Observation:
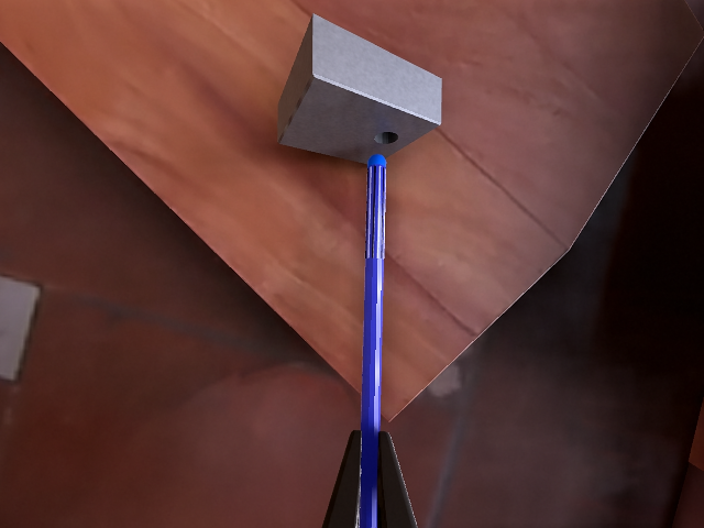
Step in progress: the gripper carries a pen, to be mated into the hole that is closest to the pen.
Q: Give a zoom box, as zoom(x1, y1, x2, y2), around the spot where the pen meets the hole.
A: zoom(310, 90, 470, 250)
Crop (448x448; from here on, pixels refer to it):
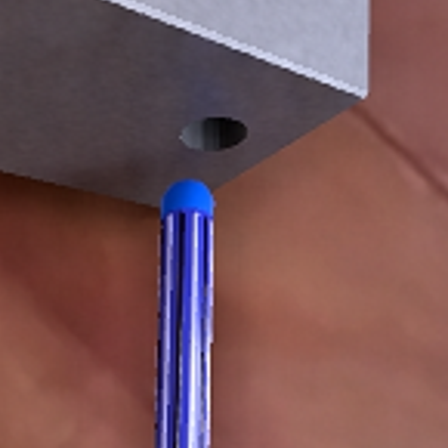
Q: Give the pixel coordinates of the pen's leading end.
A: [187, 189]
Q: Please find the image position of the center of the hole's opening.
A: [213, 134]
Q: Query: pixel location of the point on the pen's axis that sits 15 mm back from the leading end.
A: [184, 303]
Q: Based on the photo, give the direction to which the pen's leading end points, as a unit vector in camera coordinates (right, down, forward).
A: [0.03, -1.00, 0.07]
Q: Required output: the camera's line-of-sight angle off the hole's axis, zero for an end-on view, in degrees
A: 64
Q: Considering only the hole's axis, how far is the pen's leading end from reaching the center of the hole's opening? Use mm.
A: 4.6 mm
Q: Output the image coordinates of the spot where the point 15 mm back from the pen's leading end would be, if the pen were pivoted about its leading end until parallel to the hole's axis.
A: [186, 305]
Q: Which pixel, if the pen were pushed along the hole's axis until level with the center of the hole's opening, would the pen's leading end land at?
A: [187, 154]
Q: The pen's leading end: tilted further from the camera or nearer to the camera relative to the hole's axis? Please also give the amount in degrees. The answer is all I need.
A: 4° further
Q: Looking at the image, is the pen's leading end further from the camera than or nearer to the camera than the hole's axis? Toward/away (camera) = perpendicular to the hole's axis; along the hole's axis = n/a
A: Further
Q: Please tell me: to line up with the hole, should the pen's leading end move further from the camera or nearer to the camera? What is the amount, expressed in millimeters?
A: 4.8 mm nearer
